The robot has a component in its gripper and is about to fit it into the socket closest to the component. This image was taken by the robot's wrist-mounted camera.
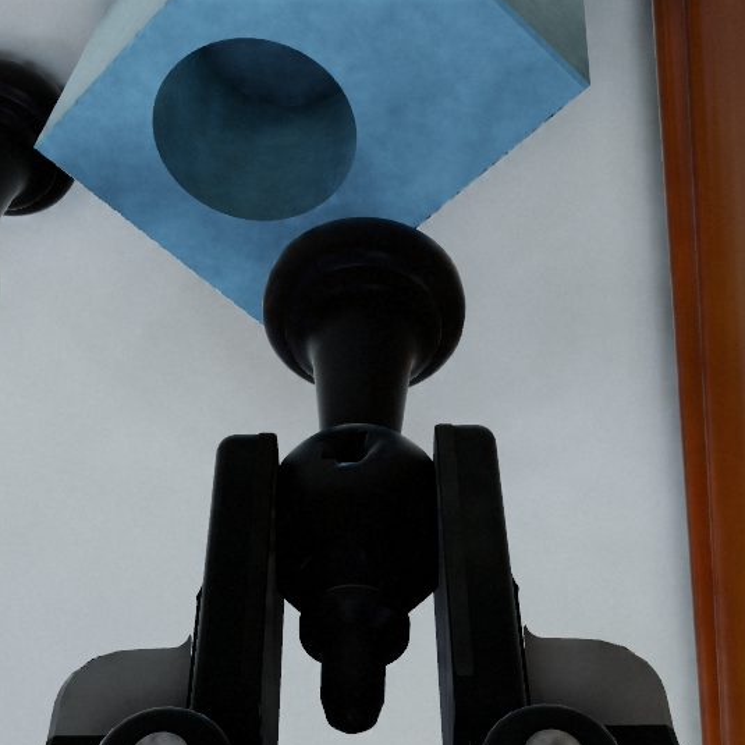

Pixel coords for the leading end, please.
(364,295)
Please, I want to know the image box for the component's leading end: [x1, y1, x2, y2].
[265, 212, 463, 371]
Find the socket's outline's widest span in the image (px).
207 px
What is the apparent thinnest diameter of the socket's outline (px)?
178 px
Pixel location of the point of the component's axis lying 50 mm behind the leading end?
(355,584)
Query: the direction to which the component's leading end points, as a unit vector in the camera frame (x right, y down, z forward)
[0.04, -0.65, 0.76]
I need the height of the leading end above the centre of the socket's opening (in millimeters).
20 mm
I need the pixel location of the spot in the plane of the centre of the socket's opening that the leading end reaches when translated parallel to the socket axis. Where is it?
(375,214)
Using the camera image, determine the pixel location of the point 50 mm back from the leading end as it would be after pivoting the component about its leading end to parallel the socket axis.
(322,581)
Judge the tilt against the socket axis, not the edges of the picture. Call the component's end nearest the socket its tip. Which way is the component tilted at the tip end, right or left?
Left
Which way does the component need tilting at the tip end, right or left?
Right
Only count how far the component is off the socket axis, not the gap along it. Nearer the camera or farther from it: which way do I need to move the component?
Nearer the camera.
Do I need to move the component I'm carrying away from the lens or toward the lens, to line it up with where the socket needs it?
I need to move it toward the lens.
